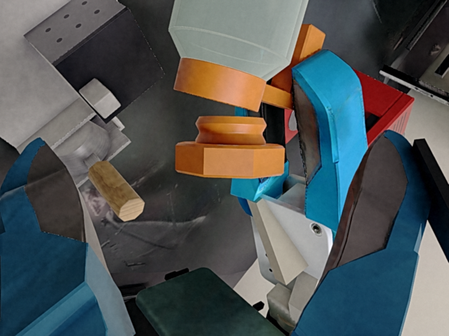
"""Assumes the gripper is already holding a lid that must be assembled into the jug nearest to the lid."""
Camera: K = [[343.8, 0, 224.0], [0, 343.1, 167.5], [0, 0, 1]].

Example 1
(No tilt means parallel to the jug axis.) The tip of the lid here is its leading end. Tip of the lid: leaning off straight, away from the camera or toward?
Away
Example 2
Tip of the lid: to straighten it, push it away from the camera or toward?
Toward
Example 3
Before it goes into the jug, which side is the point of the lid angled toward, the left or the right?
It's angled toward the left.
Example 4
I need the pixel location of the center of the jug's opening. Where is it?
[216, 100]
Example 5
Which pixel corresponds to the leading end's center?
[231, 117]
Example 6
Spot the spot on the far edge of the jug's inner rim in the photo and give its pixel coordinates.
[216, 101]
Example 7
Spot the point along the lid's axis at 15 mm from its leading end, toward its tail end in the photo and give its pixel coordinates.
[230, 152]
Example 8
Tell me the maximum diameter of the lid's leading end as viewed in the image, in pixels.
68
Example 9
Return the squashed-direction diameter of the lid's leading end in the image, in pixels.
3
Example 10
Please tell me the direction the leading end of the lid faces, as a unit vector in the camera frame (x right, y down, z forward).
[0.03, -0.99, -0.11]
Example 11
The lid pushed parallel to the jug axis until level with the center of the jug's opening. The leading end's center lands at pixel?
[234, 105]
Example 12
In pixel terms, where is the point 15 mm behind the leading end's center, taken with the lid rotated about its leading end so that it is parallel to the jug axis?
[222, 151]
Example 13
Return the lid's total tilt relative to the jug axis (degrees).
14
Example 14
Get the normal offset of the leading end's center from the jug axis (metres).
0.0163
